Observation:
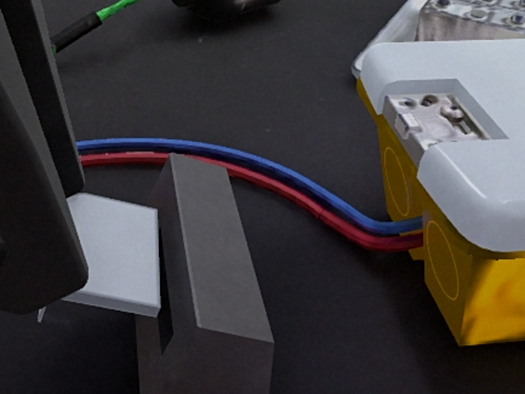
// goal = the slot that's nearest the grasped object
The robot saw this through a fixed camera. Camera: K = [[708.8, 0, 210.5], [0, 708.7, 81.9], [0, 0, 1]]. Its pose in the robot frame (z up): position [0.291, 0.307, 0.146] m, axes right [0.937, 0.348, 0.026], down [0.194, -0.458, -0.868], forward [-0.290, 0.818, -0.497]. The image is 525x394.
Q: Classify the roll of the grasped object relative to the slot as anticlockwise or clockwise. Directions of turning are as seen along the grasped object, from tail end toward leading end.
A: clockwise

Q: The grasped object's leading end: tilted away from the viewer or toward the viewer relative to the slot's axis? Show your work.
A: If it were straight, the grasped object would be seen about 72° from end-on
It's seen about 77° from end-on
Its tail end leans 77 - 72 = 5° away from the viewer, so its leading end points toward the viewer
Answer: toward

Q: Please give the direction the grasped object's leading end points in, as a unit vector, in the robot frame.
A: [0.85, 0.41, -0.32]

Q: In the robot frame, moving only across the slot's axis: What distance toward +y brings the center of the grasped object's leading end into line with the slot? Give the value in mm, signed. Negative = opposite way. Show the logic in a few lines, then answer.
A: Move toward the bottom of the picture ≈ 5.0 mm, along [0.06, -0.72, -0.69]
Move away from the viewer ≈ 5.6 mm, along [-0.58, 0.54, -0.62]
y: 5.0 × -0.72 + 5.6 × 0.54 = -0.6 mm
Answer: -0.6

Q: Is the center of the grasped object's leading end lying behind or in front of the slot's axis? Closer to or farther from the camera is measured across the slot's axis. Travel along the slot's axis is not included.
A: in front

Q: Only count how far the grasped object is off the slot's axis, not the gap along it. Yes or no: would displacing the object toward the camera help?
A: No

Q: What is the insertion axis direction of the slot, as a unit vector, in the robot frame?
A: [0.82, 0.43, -0.39]

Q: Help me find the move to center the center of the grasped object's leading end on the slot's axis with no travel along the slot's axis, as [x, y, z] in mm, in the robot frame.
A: [-2.9, -0.6, -6.8]

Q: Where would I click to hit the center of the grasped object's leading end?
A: [156, 258]

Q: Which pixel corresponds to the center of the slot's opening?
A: [160, 285]

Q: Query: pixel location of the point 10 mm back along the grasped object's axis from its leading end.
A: [108, 248]

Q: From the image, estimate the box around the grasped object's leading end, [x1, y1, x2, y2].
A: [153, 209, 160, 317]

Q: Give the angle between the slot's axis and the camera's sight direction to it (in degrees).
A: 72

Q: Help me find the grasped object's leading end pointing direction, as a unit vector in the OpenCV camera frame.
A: [0.93, 0.26, 0.24]

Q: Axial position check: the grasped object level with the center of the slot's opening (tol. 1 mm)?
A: no

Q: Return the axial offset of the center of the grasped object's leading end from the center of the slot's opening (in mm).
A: 3.9

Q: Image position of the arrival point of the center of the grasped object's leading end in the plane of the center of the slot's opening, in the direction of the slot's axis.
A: [175, 263]
